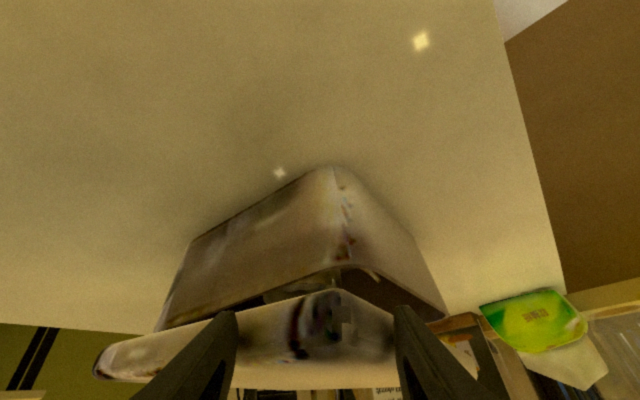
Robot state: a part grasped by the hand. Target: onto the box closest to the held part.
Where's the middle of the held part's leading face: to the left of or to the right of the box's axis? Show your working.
Leading end at (298, 347), box at (311, 327)
Gap along the axis ≈ 15.6 mm
Pushed straight on, it lands at (297, 324)
Its miss has a component of 13.4 px to the left
Scale that way ≈ 1.29 px/mm
Offset = 13.4 / 1.29 = 10.4 mm
Answer: left
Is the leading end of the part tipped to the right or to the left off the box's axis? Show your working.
Leading end at (298, 347)
20 mm back along its center line: (297, 381)
If it were straight, that would be at (299, 381)
The difference has a component of 2.6 px to the left
At about 1.48 px/mm, that's 2.6 / 1.48 = 1.8 mm
Its tail end leans asin(1.8 / 20) = 5° that way, so its leading end points to the right
Answer: right
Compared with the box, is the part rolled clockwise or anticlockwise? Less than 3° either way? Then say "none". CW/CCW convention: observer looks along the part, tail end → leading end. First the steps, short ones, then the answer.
Across its leading end, its midline runs from (218, 358) to (428, 330)
Matched to the box, that would run from (217, 358) to (429, 331)
So it's rolled about 0°
Answer: none
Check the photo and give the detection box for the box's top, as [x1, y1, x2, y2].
[139, 256, 456, 353]
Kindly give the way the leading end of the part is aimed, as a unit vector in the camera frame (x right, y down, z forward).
[0.00, -0.79, 0.62]
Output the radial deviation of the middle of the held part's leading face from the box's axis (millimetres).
16.0
